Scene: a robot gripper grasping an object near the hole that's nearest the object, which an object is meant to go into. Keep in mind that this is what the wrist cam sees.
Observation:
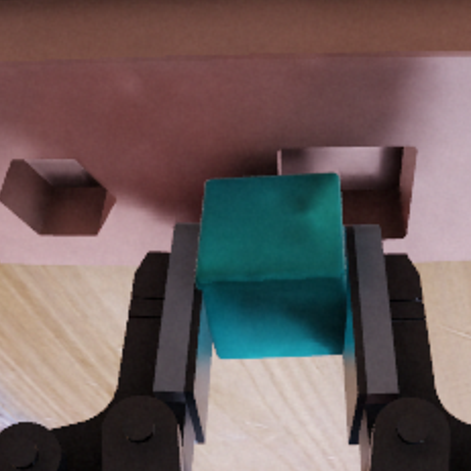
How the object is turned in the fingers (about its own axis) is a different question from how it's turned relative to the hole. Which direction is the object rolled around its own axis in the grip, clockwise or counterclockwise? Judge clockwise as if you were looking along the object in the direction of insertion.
counterclockwise

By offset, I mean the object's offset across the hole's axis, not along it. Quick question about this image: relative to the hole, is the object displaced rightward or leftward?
It's displaced leftward.

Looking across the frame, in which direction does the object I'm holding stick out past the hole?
To the left.

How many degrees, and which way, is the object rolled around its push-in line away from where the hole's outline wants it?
3° counterclockwise.

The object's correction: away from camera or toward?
Toward the camera.

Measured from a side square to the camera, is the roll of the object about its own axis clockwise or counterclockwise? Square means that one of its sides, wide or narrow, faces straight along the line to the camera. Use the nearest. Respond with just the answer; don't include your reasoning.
counterclockwise
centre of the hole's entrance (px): (346, 196)
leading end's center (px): (277, 218)
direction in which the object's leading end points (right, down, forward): [-0.01, -0.66, 0.75]
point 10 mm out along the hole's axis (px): (348, 233)
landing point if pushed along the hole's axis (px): (277, 204)
